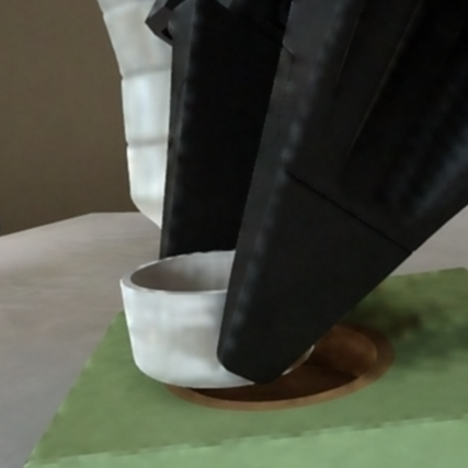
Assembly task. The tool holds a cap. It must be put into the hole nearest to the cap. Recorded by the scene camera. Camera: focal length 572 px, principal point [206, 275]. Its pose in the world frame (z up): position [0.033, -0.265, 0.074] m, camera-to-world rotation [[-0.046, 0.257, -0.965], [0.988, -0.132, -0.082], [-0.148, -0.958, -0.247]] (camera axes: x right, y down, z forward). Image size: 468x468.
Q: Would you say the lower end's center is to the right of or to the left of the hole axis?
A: Left

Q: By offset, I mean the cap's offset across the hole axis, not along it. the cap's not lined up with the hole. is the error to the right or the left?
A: to the left

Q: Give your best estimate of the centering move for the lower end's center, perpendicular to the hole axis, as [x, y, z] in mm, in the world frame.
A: [1.5, 10.8, 0.0]

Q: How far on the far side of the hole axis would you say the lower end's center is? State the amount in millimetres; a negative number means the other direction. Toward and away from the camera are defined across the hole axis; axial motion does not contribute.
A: 1.8

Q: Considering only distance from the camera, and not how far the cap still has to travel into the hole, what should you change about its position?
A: Move it closer to the camera

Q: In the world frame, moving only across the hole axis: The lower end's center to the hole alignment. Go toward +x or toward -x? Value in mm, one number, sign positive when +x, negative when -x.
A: 1.5

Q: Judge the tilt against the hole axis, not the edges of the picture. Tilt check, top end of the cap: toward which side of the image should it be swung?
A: Left

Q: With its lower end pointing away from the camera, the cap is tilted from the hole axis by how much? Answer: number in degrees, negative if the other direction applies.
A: -1

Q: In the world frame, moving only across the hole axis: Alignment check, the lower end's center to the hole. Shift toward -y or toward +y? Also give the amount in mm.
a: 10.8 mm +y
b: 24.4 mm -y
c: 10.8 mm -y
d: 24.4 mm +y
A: a

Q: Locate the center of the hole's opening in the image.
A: [274, 356]

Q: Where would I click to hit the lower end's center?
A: [224, 355]

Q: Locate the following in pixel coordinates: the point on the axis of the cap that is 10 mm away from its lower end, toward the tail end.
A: [220, 311]

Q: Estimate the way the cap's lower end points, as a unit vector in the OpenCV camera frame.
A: [0.09, 0.97, 0.24]

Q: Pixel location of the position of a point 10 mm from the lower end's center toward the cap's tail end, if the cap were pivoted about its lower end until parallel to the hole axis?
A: [217, 311]

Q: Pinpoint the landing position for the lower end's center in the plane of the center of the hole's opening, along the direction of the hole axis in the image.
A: [224, 360]

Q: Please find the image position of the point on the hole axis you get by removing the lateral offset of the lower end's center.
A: [274, 351]
